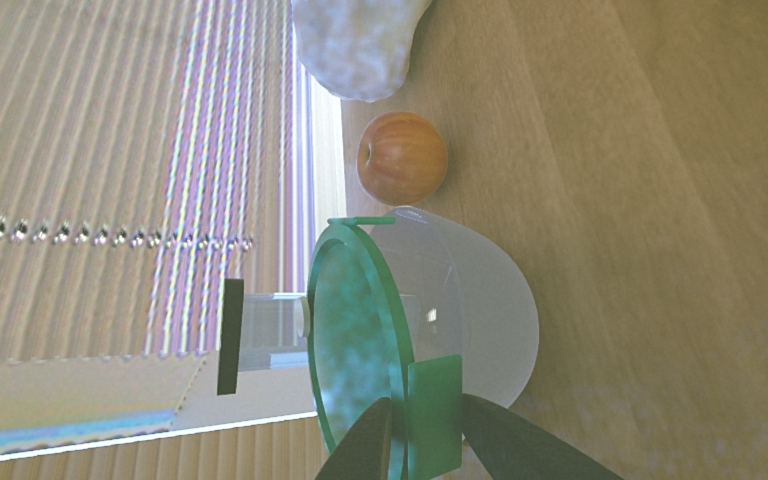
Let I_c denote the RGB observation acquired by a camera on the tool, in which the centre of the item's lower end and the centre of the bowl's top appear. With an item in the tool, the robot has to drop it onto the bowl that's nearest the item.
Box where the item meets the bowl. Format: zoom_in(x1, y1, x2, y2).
zoom_in(170, 40, 610, 480)
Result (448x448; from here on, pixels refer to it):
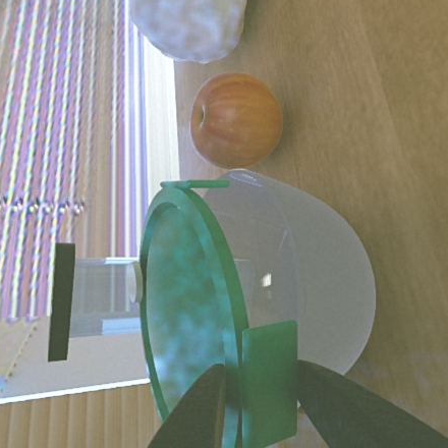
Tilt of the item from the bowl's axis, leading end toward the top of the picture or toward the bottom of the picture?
Up
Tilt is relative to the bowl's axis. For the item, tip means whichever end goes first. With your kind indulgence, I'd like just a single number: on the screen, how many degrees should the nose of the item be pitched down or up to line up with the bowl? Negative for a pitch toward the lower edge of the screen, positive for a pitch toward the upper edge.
-5.6°
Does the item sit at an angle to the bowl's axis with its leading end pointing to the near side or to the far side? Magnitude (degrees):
0.4° to the far side
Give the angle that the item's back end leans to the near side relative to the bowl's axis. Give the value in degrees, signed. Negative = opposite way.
+0.4
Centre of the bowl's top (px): [225, 288]
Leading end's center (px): [212, 314]
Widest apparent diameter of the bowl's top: 260 px
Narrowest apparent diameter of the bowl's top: 114 px
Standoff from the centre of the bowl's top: 9 mm
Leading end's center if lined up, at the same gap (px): [211, 289]
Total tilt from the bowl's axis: 5.7°
